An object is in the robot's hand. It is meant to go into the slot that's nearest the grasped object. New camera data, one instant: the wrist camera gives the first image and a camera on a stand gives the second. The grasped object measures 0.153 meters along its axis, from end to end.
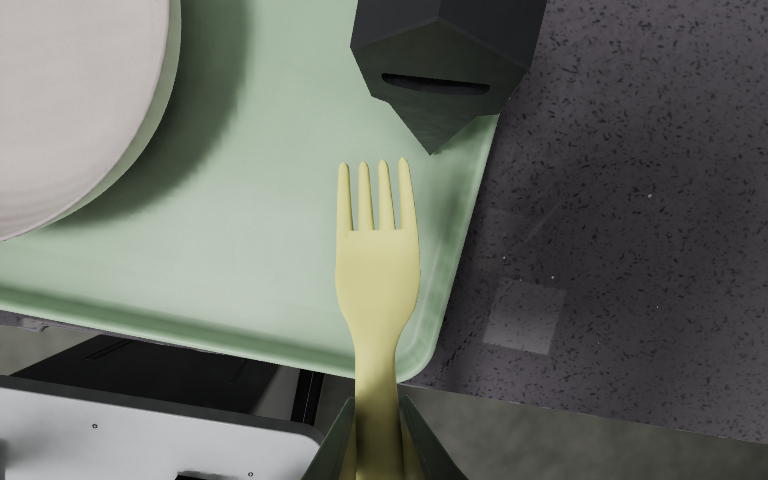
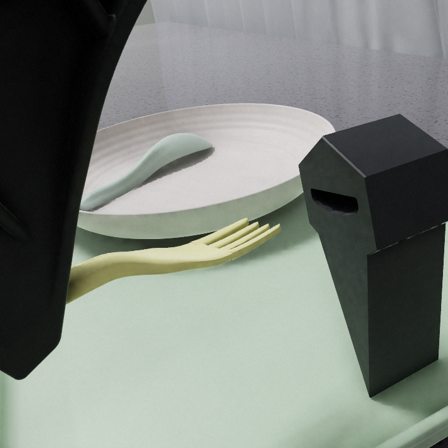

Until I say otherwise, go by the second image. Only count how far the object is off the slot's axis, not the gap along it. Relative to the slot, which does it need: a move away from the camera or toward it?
toward

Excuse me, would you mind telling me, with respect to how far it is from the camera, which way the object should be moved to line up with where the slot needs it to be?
Nearer the camera

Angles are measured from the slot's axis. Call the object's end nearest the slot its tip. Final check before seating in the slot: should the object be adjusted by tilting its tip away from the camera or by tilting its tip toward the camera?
It should be adjusted by tilting its tip 12° toward the camera.

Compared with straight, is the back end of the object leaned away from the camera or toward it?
Toward the camera

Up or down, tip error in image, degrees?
Up 8°

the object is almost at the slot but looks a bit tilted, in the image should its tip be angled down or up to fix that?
its tip should be angled down.

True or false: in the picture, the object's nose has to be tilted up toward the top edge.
False
